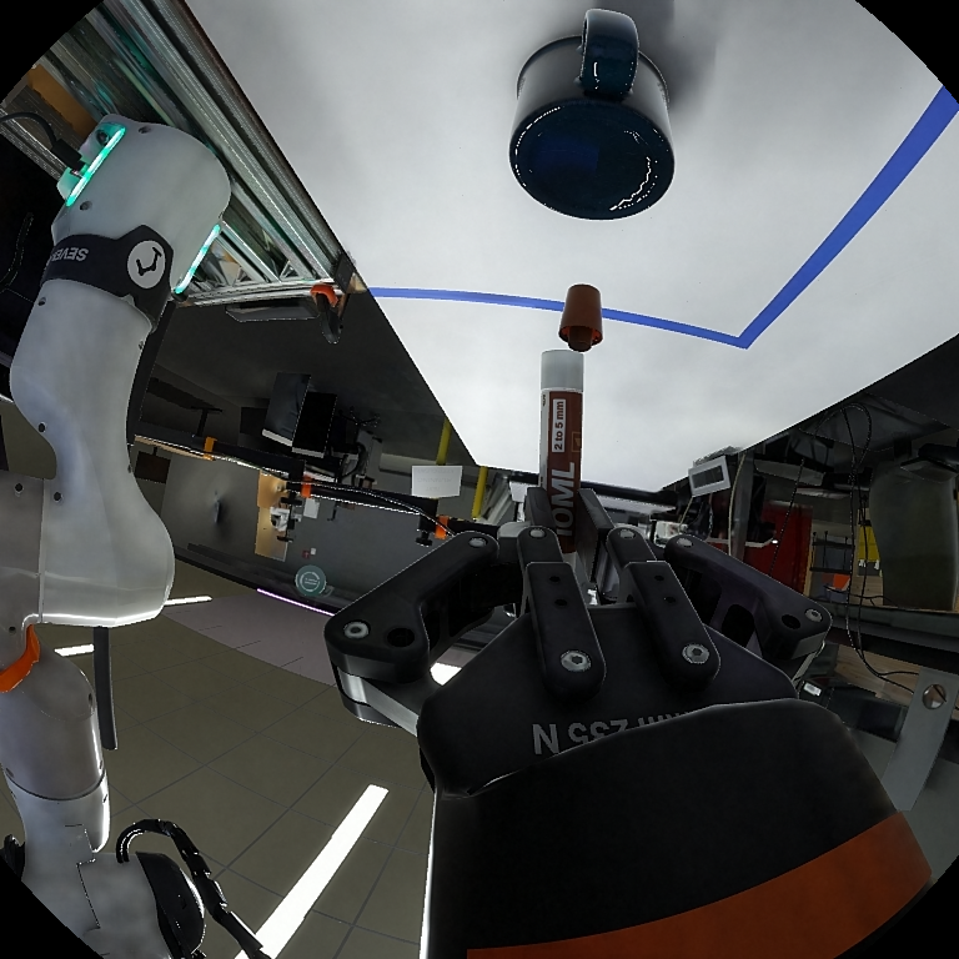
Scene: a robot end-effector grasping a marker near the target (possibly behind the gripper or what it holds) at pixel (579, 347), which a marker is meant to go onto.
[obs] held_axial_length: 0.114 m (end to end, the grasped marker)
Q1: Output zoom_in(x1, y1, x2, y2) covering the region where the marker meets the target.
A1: zoom_in(500, 310, 640, 450)
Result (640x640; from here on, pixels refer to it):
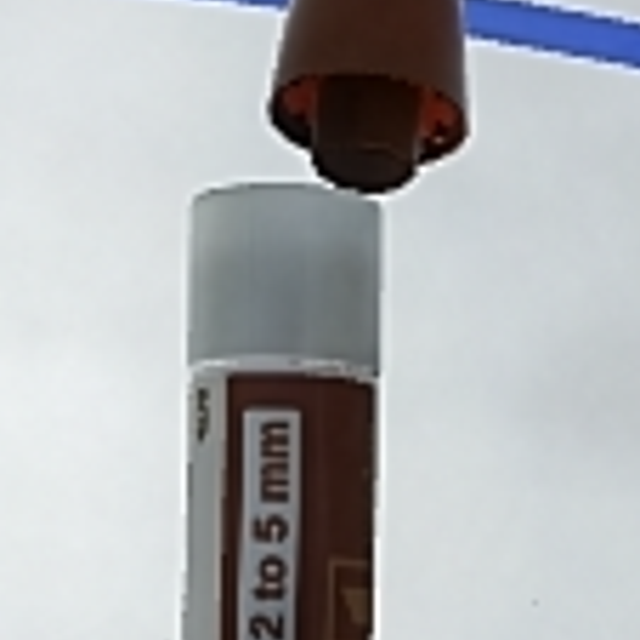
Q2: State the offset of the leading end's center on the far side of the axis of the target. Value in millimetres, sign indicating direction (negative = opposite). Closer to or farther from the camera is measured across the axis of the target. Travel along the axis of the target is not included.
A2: 0.7
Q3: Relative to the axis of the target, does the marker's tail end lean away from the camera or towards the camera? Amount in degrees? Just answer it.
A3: away, 13 deg
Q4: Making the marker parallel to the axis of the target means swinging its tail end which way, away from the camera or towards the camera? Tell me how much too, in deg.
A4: towards, 13 deg
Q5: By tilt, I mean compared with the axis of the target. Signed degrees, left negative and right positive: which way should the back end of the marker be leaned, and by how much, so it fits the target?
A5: -6°
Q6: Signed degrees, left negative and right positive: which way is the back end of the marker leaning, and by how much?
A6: +6°
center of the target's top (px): (362, 172)
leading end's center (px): (285, 204)
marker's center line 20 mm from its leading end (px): (283, 420)
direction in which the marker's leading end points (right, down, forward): [0.03, -1.00, -0.07]
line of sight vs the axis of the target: 62 deg
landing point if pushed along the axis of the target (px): (290, 166)
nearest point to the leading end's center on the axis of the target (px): (359, 210)
